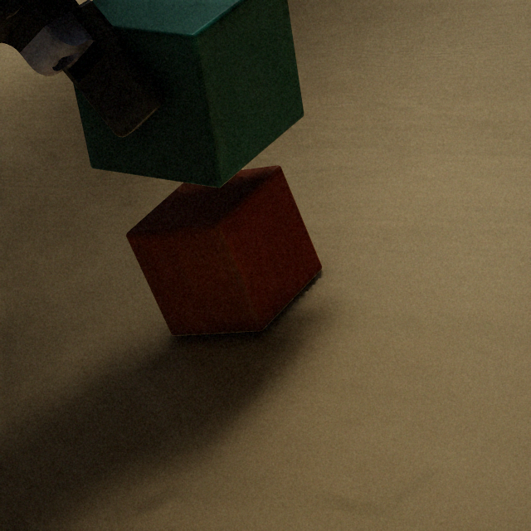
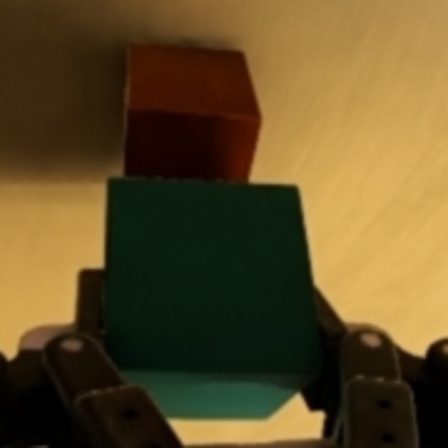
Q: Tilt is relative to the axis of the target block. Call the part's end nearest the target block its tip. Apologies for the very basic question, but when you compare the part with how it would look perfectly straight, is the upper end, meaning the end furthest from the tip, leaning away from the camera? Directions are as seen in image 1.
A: No
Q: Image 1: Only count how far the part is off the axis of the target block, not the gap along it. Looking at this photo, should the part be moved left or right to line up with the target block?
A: It should be moved left.
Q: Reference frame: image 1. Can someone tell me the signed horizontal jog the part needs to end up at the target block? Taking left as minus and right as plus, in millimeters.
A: -6 mm
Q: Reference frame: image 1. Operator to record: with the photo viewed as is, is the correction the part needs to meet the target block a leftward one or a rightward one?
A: Leftward
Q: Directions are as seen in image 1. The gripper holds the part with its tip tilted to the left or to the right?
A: The tip is tilted to the left.
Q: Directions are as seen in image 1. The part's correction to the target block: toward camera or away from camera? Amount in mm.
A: Away from camera, 4 mm.
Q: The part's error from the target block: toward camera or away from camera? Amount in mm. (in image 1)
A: Toward camera, 4 mm.
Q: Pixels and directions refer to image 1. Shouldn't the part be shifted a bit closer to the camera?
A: No
